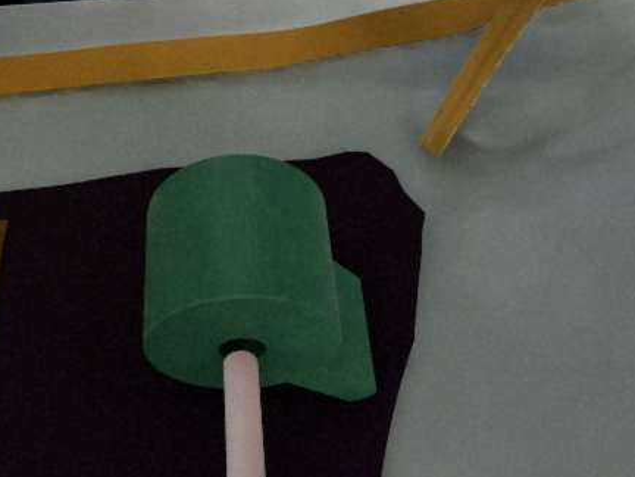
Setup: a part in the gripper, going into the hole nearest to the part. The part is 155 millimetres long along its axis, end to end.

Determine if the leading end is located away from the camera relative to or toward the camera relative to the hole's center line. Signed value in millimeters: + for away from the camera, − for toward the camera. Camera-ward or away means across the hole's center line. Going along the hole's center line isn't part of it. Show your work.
Leading end at (240, 358), hole at (242, 350)
Gap along the axis ≈ 2.3 mm
Pushed straight in, it lands at (240, 350)
Its miss has a component of 0.3 px away from the camera
Scale that way ≈ 1.8 px/mm
Offset = 0.3 / 1.8 = 0.2 mm
Final answer: +0.2

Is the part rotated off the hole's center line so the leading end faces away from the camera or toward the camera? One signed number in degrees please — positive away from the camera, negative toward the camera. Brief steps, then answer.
Leading end at (240, 358)
20 mm back along its center line: (243, 429)
If it were straight, that would be at (243, 433)
The difference has a component of 3.5 px toward the camera
At about 1.42 px/mm, that's 3.5 / 1.42 = 2.5 mm
Its tail end leans asin(2.5 / 20) = 7° that way, so its leading end points away from the camera
Final answer: +7

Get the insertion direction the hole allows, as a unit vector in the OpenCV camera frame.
[-0.03, -0.90, 0.43]

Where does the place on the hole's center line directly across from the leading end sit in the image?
(242, 358)
